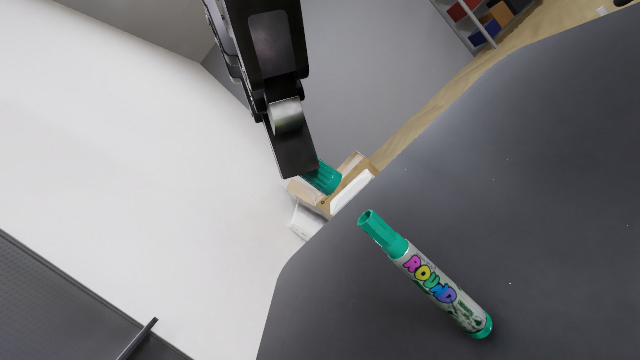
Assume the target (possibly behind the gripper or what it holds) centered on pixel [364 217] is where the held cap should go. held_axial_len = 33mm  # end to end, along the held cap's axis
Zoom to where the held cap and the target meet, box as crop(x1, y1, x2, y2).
crop(290, 160, 390, 260)
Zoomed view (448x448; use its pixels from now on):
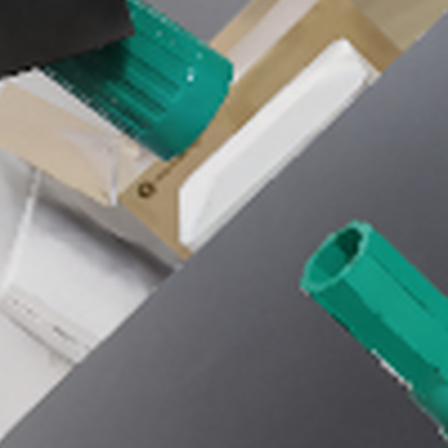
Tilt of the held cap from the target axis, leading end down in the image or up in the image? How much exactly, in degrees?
8° up
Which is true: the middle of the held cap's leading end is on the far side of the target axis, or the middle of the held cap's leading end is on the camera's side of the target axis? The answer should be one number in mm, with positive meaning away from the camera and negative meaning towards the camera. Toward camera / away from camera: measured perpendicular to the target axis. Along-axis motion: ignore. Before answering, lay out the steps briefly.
Leading end at [197, 110], target at [334, 256]
Gap along the axis ≈ 26.0 mm
Pushed straight on, it lands at [324, 231]
Its miss has a component of 25.2 px away from the camera
Scale that way ≈ 2.86 px/mm
Offset = 25.2 / 2.86 = 8.8 mm
So: +8.8
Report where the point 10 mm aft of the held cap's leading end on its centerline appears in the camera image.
[140, 70]
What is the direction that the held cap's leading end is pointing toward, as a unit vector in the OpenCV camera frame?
[0.80, 0.56, 0.22]
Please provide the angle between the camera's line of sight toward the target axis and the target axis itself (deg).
66
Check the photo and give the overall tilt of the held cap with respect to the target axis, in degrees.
9
